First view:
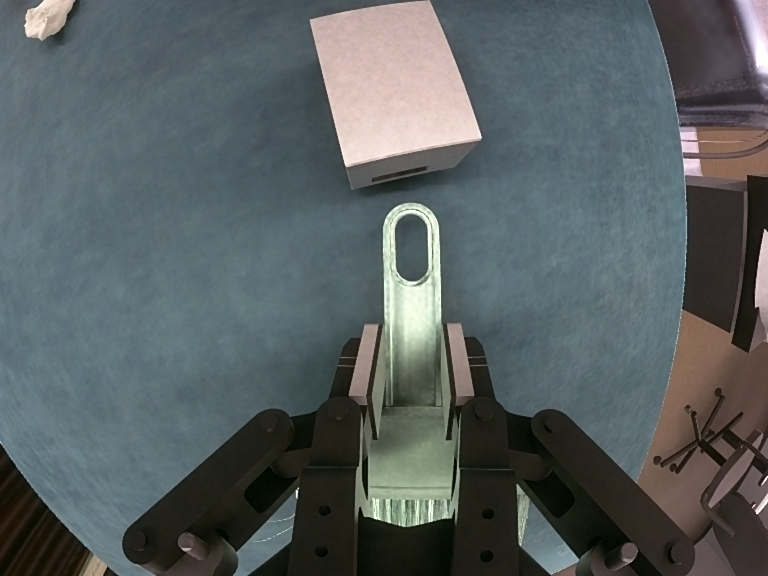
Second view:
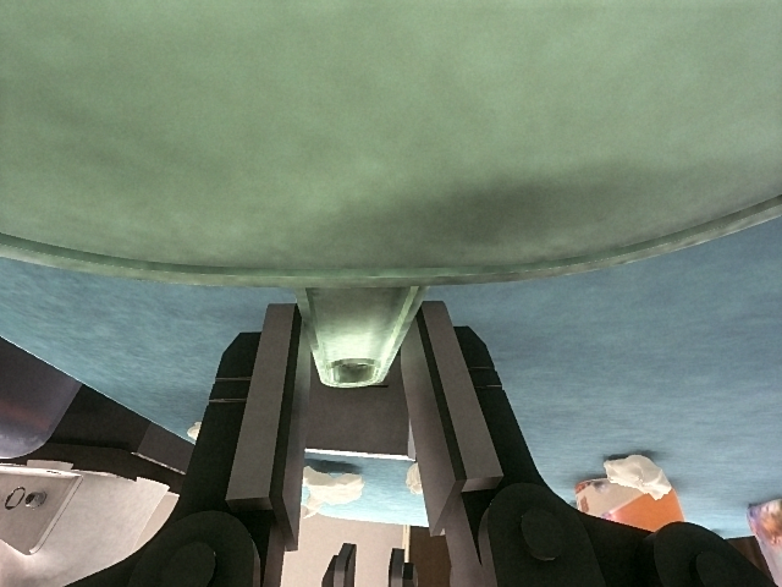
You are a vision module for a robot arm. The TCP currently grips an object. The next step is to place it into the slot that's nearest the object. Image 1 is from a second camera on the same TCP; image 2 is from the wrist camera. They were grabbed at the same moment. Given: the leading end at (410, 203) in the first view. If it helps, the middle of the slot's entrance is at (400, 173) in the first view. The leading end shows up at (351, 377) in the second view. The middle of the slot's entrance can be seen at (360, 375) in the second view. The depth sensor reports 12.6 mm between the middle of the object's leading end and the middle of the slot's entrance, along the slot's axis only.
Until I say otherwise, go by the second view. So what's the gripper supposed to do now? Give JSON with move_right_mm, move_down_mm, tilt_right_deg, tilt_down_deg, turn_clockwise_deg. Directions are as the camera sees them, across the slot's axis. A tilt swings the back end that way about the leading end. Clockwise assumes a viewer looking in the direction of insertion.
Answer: {"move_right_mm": 0.6, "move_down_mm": -3.5, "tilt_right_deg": -12, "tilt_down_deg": 1, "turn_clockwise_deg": 8}
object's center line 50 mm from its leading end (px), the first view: (413, 336)
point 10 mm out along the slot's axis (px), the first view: (406, 198)
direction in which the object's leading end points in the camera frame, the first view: [-0.03, -0.99, -0.12]
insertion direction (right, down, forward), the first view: [-0.24, -0.96, -0.10]
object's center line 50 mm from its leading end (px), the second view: (356, 327)
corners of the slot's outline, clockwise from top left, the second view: (333, 363), (390, 366), (388, 387), (330, 384)
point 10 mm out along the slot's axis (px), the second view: (355, 369)
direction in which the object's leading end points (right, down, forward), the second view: [-0.12, 0.43, 0.90]
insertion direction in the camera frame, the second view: [0.10, 0.42, 0.90]
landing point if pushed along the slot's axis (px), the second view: (358, 384)
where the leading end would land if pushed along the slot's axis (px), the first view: (401, 171)
